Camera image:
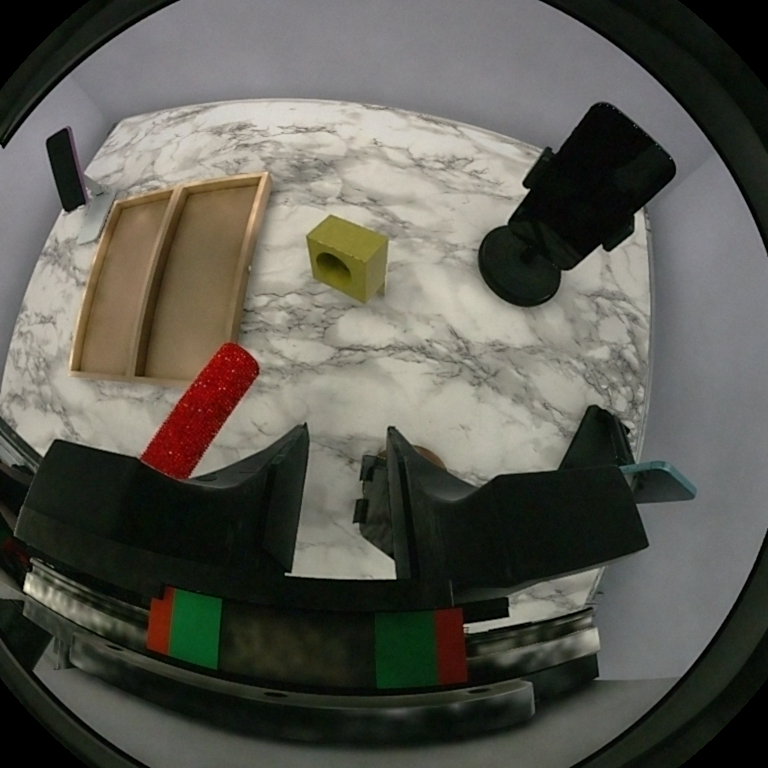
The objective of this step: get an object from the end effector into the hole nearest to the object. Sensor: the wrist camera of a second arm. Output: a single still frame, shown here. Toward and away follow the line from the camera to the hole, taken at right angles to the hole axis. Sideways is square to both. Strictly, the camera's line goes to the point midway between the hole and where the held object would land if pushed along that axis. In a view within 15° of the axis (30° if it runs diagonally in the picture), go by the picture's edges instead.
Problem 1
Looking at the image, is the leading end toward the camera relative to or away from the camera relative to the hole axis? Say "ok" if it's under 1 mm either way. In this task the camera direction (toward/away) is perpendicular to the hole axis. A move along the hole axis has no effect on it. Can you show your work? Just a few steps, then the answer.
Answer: Leading end at [242, 357], hole at [333, 269]
Gap along the axis ≈ 112.2 mm
Pushed straight in, it lands at [322, 267]
Its miss has a component of 6.4 px away from the camera
Scale that way ≈ 0.55 px/mm
Offset = 6.4 / 0.55 = 11.6 mm
Answer: Away
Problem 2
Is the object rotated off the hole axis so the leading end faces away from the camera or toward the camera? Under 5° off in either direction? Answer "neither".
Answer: Away
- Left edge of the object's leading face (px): [225, 343]
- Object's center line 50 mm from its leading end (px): [206, 405]
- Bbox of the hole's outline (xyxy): [316, 252, 352, 286]
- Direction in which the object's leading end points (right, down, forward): [0.41, -0.76, 0.50]
